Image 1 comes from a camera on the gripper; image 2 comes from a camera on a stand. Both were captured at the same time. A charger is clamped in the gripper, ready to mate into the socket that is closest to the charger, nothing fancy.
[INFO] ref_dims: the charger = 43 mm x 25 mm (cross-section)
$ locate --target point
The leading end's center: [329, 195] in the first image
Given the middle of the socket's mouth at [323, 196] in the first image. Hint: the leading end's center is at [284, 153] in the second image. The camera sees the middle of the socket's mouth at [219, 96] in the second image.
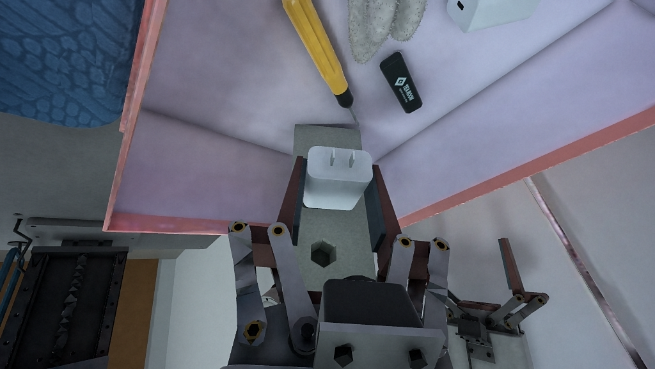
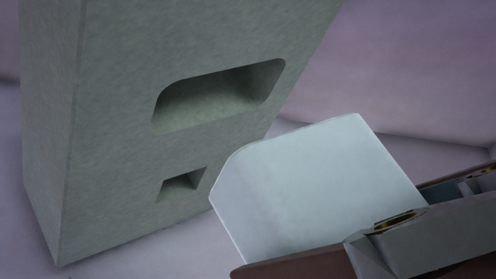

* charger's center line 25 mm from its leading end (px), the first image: [334, 181]
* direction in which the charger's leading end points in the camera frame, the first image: [-0.14, 0.46, 0.88]
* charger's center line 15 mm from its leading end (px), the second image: [316, 201]
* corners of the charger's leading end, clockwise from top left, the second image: [230, 146], [365, 105], [324, 158], [201, 203]
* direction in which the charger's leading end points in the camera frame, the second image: [-0.50, -0.77, 0.39]
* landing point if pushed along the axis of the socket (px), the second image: [229, 67]
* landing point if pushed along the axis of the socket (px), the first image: [324, 209]
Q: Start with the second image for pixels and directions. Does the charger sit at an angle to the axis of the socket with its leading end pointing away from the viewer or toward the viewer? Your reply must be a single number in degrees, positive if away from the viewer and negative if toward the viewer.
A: +1
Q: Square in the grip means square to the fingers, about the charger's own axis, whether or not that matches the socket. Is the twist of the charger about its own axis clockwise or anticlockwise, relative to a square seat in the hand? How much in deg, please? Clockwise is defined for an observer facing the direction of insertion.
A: anticlockwise, 2°
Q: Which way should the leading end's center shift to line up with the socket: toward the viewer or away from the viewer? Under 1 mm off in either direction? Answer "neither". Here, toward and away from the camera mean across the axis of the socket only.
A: away
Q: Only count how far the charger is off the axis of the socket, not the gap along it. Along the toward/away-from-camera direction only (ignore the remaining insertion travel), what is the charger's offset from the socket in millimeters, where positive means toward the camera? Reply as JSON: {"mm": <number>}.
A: {"mm": 11.7}
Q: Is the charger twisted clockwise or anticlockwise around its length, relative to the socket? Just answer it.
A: clockwise
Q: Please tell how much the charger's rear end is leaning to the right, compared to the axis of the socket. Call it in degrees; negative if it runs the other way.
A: +1
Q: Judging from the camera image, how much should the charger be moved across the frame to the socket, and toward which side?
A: 7.0 mm toward the left
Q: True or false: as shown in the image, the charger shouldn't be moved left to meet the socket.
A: False
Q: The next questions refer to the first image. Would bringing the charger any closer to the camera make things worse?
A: Yes
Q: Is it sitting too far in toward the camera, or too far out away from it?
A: Too far in toward the camera
